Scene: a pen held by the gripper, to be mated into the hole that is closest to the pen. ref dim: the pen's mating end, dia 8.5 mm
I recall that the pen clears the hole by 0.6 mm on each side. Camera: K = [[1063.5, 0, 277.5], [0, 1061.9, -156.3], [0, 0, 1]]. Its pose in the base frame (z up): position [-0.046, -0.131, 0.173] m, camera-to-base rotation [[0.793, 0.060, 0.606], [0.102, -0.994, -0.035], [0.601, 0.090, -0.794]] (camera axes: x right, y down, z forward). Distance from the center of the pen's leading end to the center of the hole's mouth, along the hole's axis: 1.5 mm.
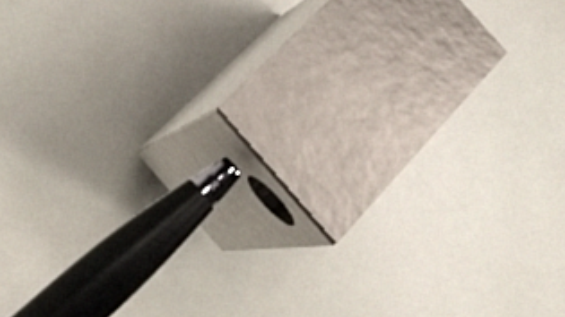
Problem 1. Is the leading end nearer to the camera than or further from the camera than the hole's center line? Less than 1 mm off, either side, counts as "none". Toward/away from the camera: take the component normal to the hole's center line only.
Nearer
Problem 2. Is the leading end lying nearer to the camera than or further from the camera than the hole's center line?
Nearer
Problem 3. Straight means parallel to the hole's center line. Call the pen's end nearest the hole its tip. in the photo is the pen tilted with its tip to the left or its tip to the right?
right
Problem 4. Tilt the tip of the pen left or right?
Left
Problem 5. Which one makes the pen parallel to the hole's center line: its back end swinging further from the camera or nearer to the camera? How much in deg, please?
4.6 degrees nearer
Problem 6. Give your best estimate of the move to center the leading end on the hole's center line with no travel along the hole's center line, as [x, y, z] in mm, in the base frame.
[5.1, -6.5, 1.5]
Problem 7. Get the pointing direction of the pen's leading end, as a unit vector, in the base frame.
[0.78, 0.61, 0.11]
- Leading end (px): (233,165)
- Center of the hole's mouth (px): (270,200)
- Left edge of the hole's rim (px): (247,176)
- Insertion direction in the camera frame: [0.68, -0.57, 0.45]
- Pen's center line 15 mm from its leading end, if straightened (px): (156,242)
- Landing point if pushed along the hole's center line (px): (240,158)
